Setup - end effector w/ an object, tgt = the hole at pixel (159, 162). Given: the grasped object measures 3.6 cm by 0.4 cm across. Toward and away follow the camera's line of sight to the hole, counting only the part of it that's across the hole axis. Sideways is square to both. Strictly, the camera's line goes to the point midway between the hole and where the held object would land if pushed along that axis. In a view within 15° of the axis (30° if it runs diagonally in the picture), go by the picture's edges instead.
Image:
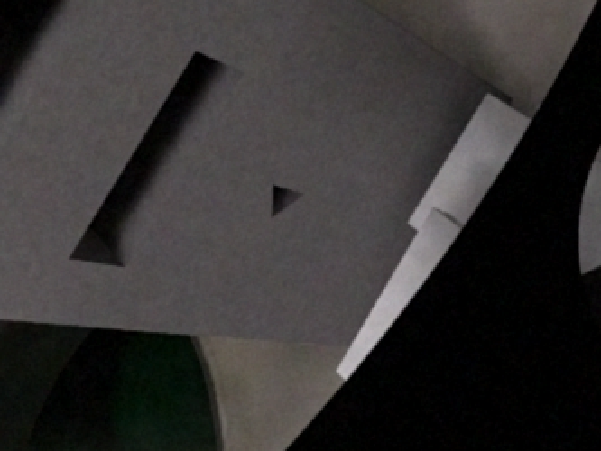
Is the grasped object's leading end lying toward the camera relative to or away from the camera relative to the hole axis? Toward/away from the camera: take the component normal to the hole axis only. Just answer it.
Away

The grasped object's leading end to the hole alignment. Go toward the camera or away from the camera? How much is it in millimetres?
Toward, 27 mm

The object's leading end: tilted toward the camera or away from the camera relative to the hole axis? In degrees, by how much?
Toward, 1°

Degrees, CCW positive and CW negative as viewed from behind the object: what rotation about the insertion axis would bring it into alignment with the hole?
-2°

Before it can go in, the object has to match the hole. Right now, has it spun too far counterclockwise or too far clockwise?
counterclockwise

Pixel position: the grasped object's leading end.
[391, 290]

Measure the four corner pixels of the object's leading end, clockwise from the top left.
[432, 207], [446, 211], [352, 370], [336, 371]

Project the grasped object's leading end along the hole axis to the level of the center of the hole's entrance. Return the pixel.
[294, 206]

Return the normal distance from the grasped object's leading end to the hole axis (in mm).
29 mm
